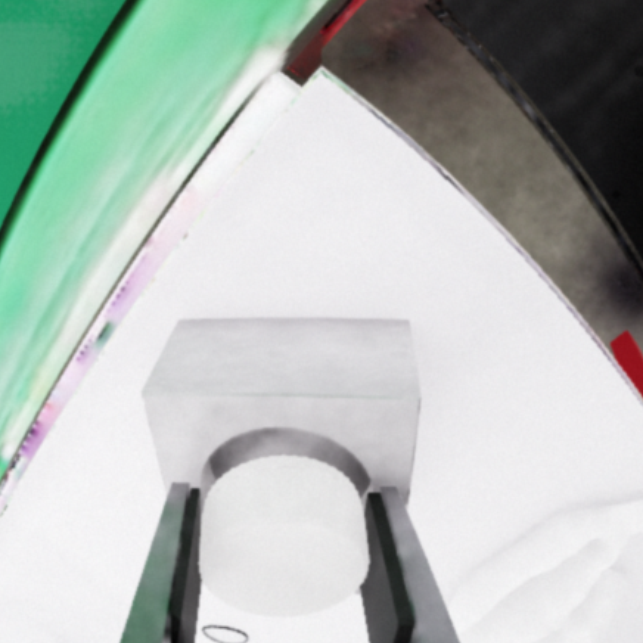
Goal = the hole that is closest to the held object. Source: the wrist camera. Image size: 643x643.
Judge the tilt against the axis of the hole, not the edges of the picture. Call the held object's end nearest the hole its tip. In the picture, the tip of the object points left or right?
left

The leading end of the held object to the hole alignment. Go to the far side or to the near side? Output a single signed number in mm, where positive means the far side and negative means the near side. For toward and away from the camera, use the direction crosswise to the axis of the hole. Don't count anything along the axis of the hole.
-2.4

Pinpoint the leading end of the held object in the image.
(282, 512)

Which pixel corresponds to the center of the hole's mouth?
(286, 496)

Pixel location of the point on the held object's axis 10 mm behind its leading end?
(283, 544)

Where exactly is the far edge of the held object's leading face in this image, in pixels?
(275, 560)

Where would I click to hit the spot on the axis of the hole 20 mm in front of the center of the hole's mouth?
(276, 559)

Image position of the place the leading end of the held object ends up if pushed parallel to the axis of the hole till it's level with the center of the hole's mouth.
(284, 502)

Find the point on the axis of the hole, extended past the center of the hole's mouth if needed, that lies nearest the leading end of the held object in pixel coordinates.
(284, 506)
